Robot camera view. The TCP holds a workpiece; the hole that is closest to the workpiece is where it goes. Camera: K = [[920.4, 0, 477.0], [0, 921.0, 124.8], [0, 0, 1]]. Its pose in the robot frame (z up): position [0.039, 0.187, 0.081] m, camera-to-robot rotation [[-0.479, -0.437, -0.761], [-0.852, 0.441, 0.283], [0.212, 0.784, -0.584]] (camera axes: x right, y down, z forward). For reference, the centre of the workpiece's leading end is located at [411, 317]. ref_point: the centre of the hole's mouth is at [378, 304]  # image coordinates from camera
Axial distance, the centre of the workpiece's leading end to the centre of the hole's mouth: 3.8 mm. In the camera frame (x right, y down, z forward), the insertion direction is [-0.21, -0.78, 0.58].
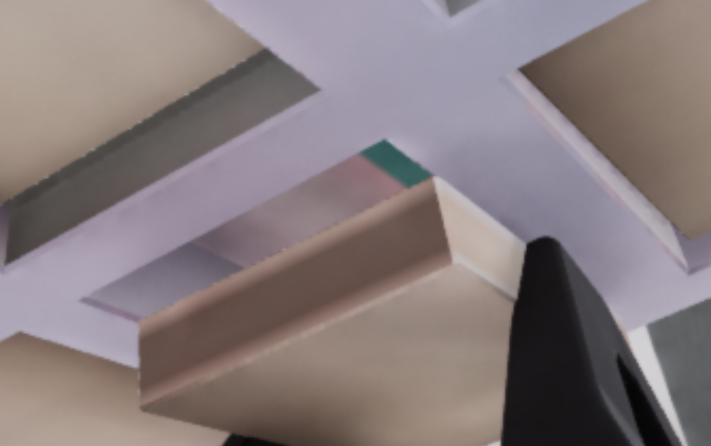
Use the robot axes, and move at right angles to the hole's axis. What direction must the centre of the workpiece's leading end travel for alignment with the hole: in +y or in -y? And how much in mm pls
+y, 4.4 mm
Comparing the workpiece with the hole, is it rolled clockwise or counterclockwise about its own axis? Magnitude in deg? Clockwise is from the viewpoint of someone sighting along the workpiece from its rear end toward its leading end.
Clockwise, 1 degree
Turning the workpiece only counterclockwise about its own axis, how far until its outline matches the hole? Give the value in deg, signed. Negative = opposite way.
1
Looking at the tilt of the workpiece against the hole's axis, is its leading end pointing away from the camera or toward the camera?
Toward
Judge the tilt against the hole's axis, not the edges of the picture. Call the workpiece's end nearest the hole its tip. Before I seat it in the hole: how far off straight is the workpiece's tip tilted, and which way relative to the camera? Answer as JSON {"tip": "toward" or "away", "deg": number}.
{"tip": "toward", "deg": 2}
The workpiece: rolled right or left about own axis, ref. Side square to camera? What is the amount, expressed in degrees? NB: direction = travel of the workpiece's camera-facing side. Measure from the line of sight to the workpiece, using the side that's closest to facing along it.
Left, 27 degrees
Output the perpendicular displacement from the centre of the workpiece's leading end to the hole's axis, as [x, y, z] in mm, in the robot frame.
[-0.2, 4.4, 0.0]
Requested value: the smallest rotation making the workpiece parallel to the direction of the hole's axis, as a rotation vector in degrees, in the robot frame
[0, 2, 0]
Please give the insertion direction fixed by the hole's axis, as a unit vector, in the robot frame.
[0.00, 0.00, -1.00]
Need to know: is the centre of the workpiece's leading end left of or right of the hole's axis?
Right
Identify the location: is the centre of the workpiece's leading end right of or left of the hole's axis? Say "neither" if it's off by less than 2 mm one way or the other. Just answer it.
Right
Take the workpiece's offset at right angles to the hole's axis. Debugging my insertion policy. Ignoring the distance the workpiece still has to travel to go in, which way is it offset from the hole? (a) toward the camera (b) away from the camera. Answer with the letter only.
a
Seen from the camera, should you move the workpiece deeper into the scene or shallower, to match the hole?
Deeper
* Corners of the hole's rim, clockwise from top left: [80, 300], [385, 138], [604, 307], [374, 406]
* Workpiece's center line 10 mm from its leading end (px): [427, 396]
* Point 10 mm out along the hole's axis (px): [390, 379]
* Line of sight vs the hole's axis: 64 degrees
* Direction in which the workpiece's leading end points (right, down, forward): [-0.22, -0.80, 0.56]
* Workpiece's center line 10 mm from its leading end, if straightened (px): [426, 396]
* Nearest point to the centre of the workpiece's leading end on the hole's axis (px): [383, 331]
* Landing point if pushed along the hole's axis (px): [406, 290]
